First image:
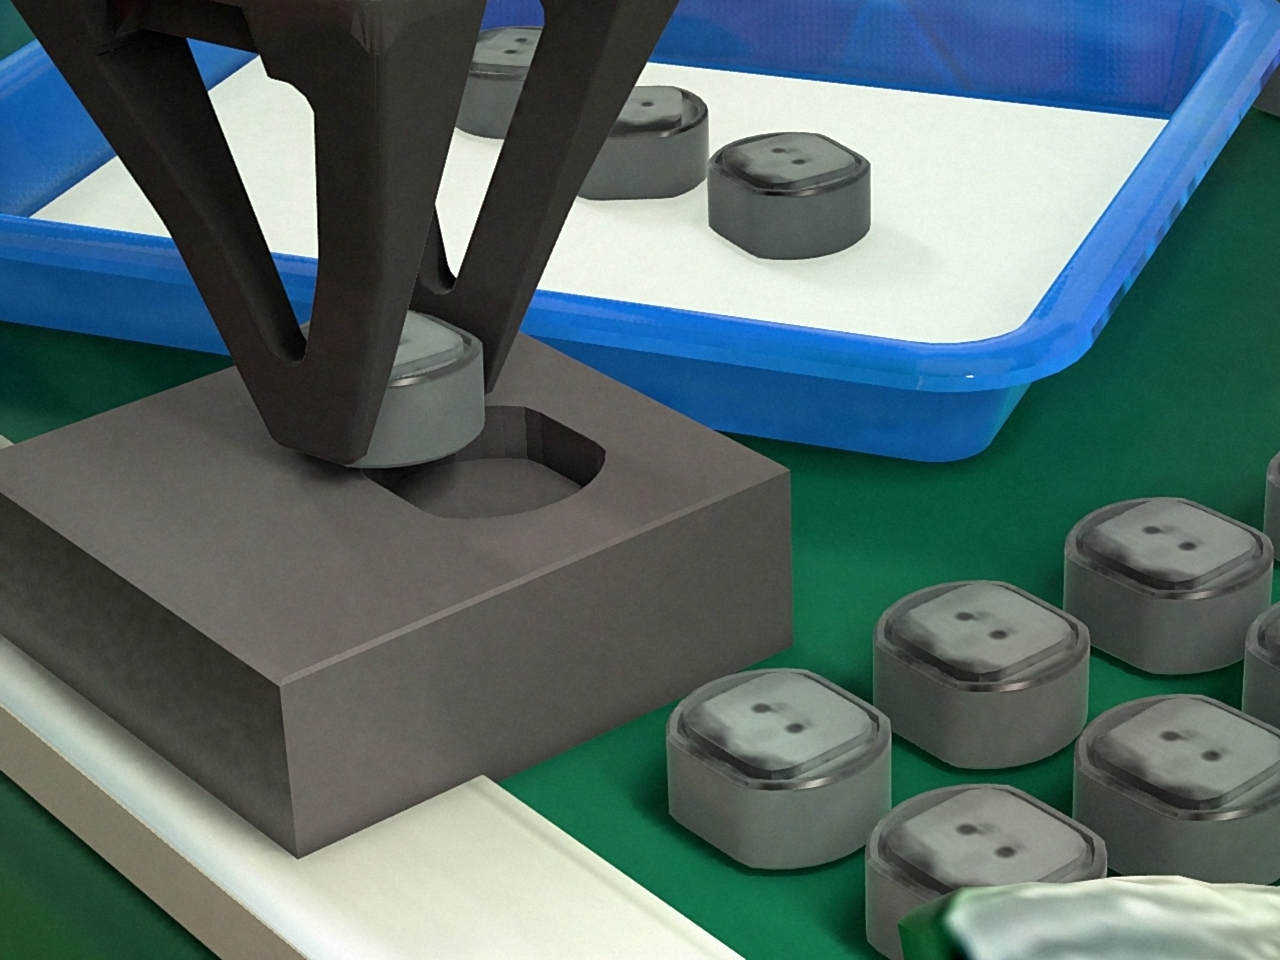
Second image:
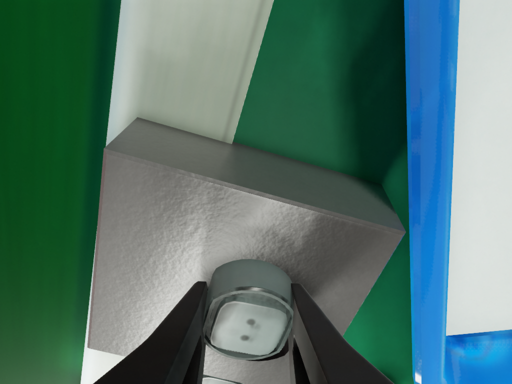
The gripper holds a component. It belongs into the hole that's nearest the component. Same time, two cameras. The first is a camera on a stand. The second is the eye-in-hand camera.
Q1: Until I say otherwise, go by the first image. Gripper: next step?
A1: Swing the component's rear end 3 degrees to the near side, pivoting on its leading end. Move the component 13 mm right and 10 mm to the near side. Then guide it straight in.
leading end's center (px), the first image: (383, 430)
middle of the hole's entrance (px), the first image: (483, 460)
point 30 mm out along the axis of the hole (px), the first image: (469, 256)
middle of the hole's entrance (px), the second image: (252, 328)
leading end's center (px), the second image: (248, 293)
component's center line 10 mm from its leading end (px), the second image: (247, 319)
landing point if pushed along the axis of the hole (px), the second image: (248, 291)
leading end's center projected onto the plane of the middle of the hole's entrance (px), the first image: (383, 435)
